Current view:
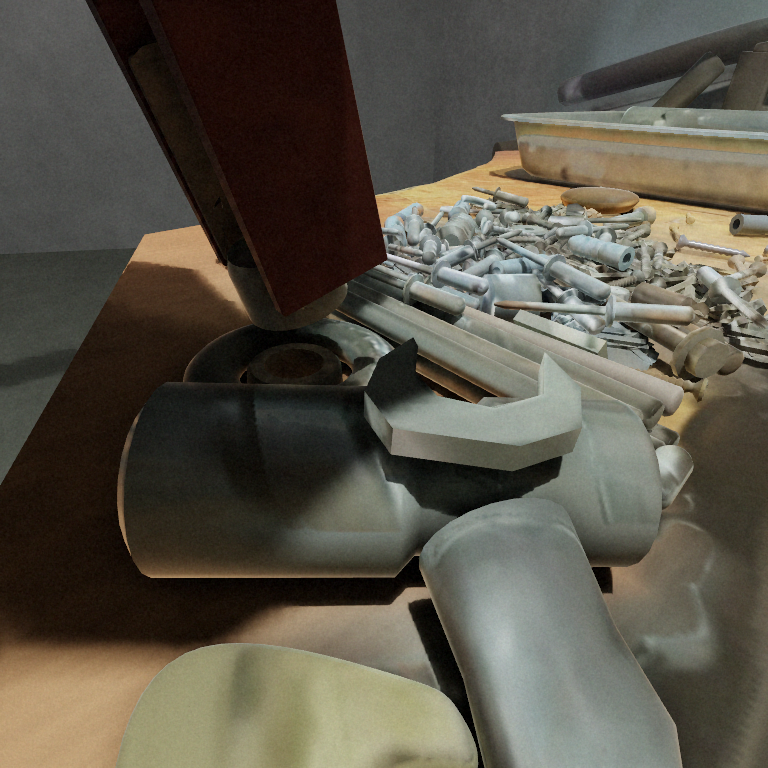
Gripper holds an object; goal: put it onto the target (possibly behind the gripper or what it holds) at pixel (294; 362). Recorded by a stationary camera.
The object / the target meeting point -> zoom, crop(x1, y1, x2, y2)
crop(210, 220, 410, 420)
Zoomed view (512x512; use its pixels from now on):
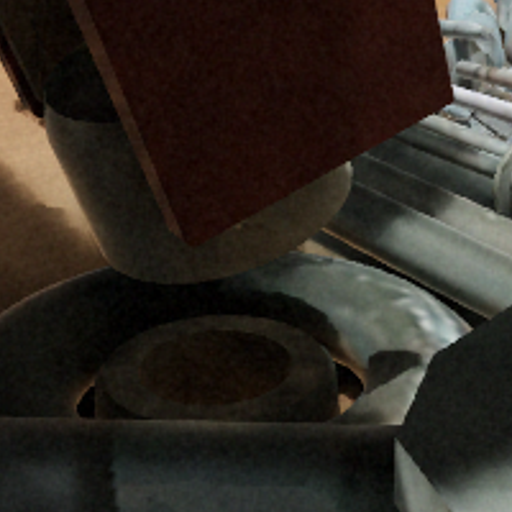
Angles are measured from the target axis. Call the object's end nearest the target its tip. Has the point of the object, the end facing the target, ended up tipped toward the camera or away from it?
Away from it
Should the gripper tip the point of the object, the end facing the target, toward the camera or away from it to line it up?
Toward the camera
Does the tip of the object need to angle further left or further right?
Further left
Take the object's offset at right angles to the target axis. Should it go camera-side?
Yes.
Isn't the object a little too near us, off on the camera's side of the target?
No
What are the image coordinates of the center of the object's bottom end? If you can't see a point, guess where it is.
(225, 202)
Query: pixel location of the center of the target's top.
(216, 365)
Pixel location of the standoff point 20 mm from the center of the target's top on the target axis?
(197, 156)
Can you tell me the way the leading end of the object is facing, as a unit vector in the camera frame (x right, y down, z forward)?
[0.20, 0.72, 0.67]
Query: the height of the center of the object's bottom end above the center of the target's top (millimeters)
15.3 mm
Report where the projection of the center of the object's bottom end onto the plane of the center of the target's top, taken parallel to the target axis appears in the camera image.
(237, 357)
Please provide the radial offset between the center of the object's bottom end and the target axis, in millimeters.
2.3 mm
